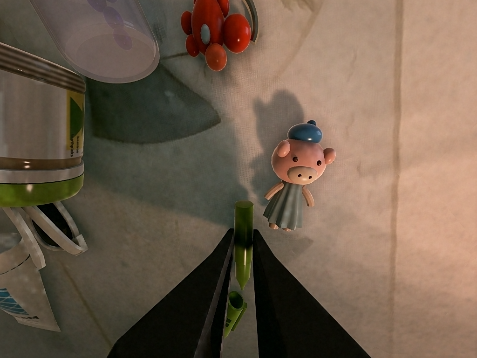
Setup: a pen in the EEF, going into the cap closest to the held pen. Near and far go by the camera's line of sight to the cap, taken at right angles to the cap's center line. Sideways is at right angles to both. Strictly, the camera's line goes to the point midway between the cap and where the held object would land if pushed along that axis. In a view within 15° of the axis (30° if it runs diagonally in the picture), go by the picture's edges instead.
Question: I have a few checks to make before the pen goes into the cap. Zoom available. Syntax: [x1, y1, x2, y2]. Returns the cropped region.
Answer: [180, 250, 280, 350]
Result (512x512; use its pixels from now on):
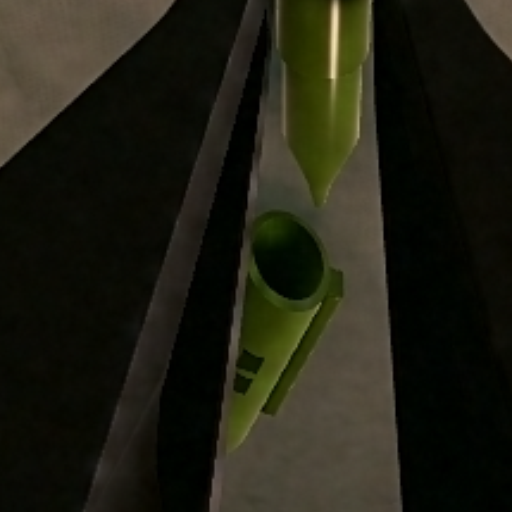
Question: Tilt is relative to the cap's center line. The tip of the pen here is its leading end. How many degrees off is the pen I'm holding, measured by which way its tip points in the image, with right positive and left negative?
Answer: 20°
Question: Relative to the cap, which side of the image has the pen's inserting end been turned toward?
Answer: Right
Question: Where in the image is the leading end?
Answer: x=319, y=203
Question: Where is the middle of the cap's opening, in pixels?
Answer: x=288, y=256
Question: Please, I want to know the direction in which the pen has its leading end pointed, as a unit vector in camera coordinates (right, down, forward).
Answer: [-0.01, 0.97, 0.24]
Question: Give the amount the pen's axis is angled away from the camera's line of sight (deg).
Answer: 39 deg
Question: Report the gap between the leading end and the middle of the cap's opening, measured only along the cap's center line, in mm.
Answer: 12.5 mm
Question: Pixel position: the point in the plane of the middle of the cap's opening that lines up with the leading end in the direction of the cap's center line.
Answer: x=289, y=257
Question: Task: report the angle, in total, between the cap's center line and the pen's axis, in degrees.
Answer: 22 deg
